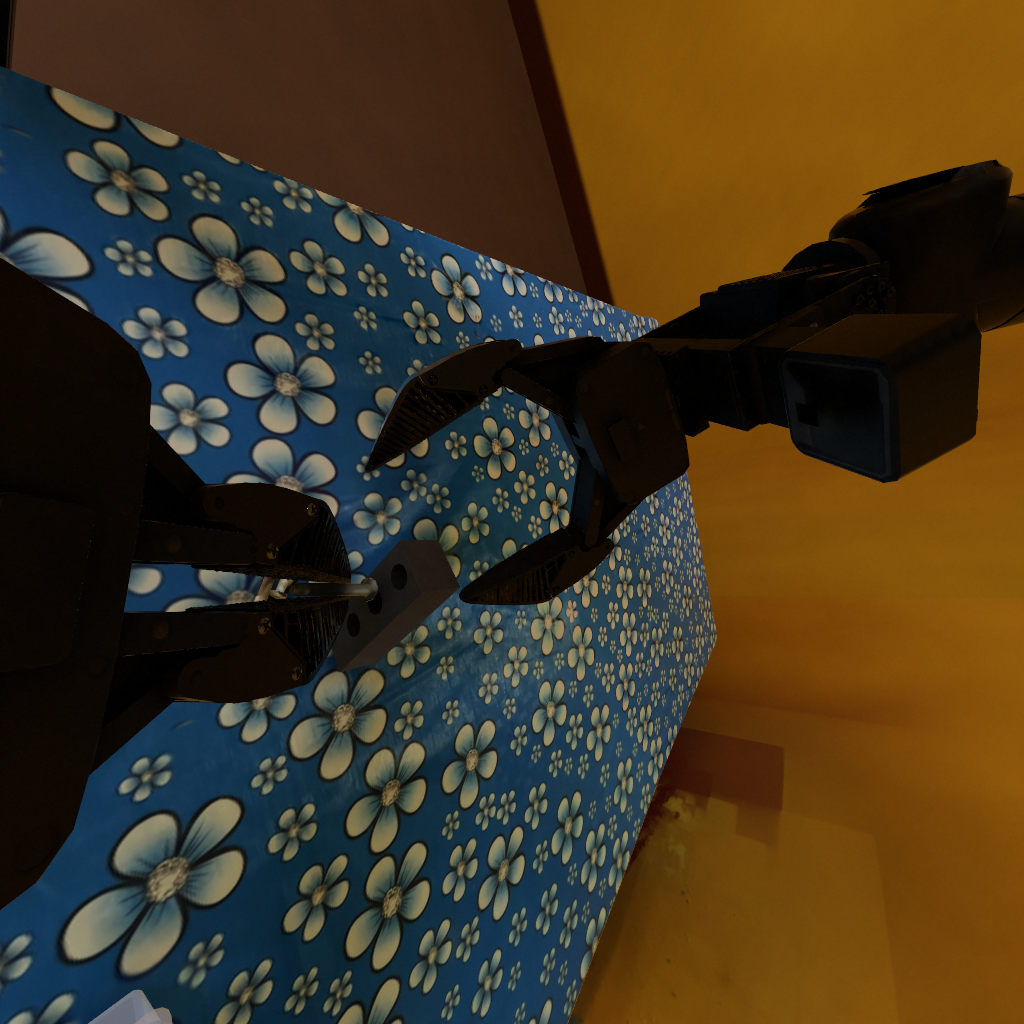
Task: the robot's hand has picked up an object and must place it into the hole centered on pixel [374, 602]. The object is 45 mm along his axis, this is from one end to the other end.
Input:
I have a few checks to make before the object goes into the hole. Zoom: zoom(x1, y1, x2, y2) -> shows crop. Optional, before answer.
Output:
zoom(290, 520, 440, 670)
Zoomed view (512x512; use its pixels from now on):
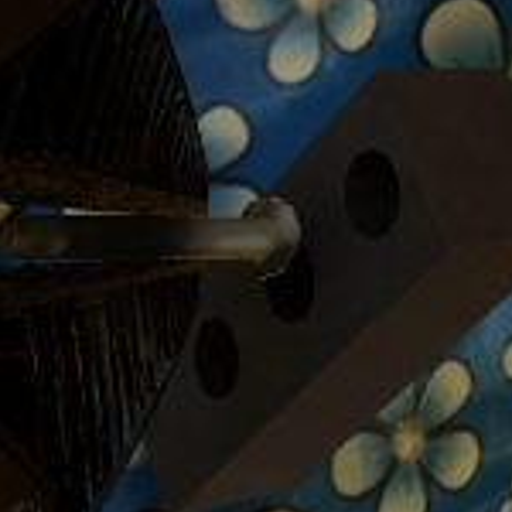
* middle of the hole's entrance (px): (289, 280)
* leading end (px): (279, 237)
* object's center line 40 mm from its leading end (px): (44, 237)
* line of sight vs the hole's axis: 56°
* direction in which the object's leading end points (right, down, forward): [0.42, 0.16, 0.89]
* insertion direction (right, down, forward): [0.62, 0.05, 0.78]
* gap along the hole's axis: 6.6 mm
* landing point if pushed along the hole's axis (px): (318, 232)
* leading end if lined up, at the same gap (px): (251, 285)

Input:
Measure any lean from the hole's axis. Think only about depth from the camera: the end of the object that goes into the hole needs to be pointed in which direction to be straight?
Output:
Toward the camera

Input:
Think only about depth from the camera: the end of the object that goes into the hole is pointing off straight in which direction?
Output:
Away from the camera

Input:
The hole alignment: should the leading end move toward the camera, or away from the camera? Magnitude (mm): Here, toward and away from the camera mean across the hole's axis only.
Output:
away, 8.2 mm

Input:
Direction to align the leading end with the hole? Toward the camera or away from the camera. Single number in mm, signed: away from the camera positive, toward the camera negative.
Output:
8.2
